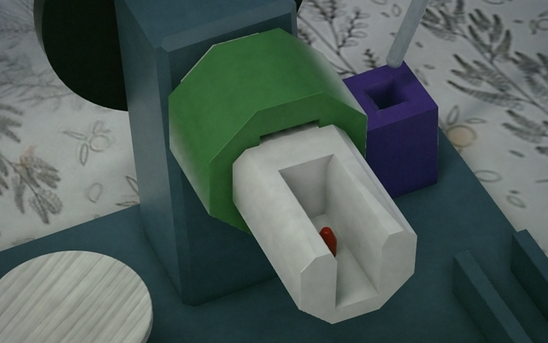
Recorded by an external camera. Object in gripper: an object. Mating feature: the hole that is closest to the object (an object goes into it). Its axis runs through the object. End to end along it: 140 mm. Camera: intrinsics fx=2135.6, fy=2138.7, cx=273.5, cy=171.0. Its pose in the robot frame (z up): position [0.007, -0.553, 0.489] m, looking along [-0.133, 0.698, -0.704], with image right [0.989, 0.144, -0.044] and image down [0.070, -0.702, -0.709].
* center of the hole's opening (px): [384, 94]
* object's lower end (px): [391, 66]
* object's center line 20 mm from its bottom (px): [414, 15]
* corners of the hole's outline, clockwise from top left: [361, 89], [392, 78], [408, 99], [376, 110]
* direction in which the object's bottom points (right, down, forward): [-0.33, 0.79, 0.52]
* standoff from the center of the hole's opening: 12 mm
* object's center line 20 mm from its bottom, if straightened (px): [390, 19]
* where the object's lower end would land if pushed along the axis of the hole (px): [391, 95]
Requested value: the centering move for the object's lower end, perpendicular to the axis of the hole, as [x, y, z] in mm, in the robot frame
[-2.1, 0.1, 0.0]
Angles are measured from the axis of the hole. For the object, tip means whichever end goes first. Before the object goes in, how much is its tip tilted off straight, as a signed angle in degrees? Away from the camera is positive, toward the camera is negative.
-12.1°
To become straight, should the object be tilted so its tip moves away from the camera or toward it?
It should be tilted so its tip moves away from the camera.
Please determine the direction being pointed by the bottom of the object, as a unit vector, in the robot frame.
[-0.34, -0.24, -0.91]
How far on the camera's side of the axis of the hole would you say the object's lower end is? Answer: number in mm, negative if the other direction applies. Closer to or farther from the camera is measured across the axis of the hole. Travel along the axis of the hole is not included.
0
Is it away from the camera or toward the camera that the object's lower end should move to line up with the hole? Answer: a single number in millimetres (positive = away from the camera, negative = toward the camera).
0
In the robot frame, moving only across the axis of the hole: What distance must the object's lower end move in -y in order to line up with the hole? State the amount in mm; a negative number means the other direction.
0
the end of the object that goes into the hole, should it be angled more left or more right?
right
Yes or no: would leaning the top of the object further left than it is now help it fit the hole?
yes
